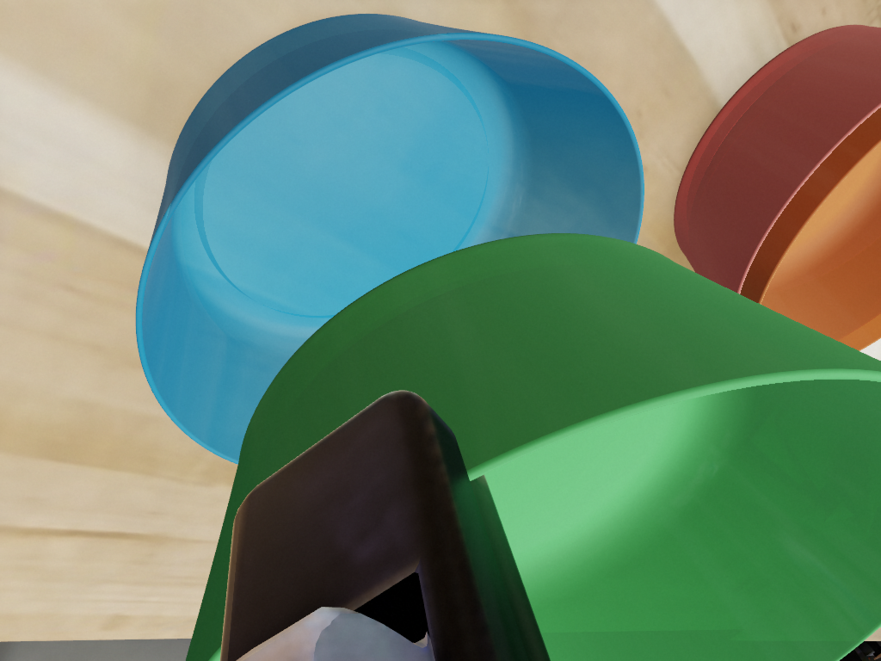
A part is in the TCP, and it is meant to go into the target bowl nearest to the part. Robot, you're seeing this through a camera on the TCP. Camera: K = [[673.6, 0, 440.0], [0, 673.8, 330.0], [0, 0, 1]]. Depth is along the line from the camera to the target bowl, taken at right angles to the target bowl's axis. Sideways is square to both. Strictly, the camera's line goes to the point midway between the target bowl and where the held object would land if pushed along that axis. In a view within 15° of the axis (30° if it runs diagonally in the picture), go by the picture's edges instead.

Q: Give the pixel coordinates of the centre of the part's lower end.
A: (492, 440)

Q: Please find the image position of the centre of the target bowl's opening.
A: (421, 302)

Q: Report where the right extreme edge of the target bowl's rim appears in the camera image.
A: (637, 166)

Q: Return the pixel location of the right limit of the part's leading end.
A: (711, 325)

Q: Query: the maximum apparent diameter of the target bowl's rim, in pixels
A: 531 px

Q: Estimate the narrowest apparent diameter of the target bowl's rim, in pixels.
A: 380 px

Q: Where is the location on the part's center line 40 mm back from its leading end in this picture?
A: (579, 631)

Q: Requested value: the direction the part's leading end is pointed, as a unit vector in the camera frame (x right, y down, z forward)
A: [-0.28, -0.62, 0.74]

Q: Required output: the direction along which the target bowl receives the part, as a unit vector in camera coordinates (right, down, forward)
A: [-0.41, -0.64, 0.65]

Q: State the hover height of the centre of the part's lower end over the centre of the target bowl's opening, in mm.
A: 37.5 mm

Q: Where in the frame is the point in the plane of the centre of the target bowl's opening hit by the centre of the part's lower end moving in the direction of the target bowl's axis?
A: (418, 320)

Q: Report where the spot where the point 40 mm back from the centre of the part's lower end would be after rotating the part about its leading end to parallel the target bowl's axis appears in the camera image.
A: (608, 627)

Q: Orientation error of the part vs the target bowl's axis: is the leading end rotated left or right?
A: Right

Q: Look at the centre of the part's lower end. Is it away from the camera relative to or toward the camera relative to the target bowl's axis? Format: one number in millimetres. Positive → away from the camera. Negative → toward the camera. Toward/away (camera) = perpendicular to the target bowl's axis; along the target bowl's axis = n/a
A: +4.7

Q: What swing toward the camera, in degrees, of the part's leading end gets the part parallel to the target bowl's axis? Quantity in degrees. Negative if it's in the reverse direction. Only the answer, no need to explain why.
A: +7.3

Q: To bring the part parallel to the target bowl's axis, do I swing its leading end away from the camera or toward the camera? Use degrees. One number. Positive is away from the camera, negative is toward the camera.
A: -7.3

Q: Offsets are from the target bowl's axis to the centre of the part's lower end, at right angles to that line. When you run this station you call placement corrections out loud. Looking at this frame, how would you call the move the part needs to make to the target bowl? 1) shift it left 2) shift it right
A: 2
